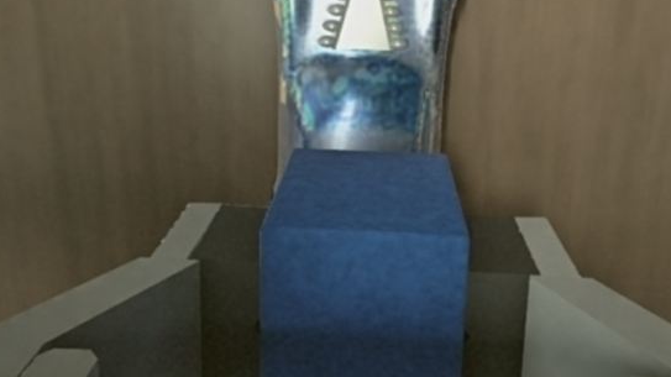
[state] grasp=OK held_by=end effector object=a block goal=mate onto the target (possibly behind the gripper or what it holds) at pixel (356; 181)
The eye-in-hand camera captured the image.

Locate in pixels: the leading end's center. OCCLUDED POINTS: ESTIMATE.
(366, 221)

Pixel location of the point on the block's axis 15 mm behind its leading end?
(364, 277)

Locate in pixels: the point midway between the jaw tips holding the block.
(365, 248)

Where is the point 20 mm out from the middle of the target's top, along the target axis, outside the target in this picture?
(348, 254)

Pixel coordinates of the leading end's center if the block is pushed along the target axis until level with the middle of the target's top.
(367, 215)

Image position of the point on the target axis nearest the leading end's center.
(355, 186)

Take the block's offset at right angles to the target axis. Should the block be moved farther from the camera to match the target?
No

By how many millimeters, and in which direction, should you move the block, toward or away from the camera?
6.0 mm toward the camera

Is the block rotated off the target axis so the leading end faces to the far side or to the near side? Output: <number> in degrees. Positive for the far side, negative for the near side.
2
